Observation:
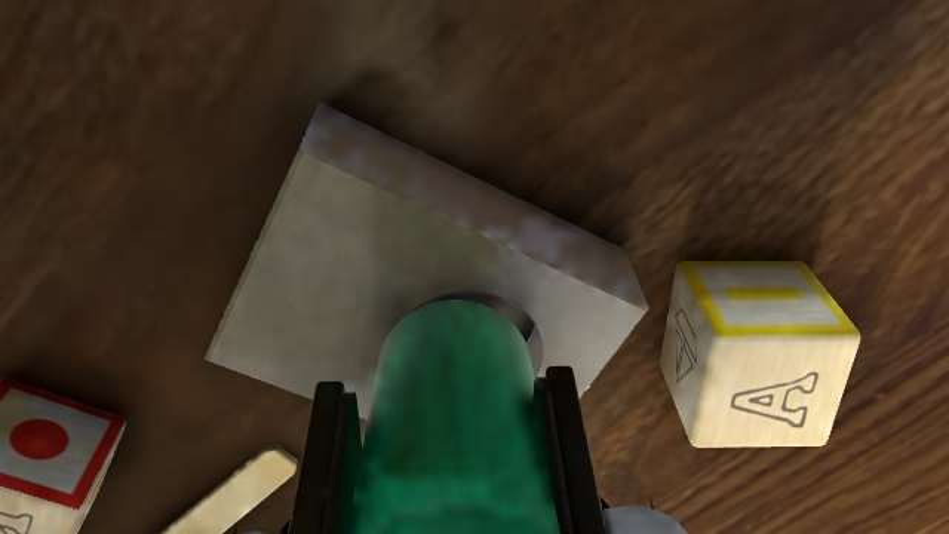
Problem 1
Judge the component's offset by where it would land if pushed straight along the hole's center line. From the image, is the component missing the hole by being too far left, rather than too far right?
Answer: Yes
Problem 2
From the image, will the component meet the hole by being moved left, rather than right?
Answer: No
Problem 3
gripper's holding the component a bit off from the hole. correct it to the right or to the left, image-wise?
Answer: to the right
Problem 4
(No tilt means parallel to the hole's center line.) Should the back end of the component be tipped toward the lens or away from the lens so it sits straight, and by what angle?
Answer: Away from the lens, 9°
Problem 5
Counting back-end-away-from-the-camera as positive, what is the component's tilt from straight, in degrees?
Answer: -9 degrees
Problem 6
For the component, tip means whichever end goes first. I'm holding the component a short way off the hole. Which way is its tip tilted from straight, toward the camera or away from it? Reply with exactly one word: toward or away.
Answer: away
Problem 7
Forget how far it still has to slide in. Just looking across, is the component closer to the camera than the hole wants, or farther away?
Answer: closer
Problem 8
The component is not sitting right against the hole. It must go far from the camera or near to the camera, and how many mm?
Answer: Far from the camera, by 1.6 mm.
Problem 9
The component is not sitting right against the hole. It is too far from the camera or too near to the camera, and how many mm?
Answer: Too near to the camera, by 1.6 mm.
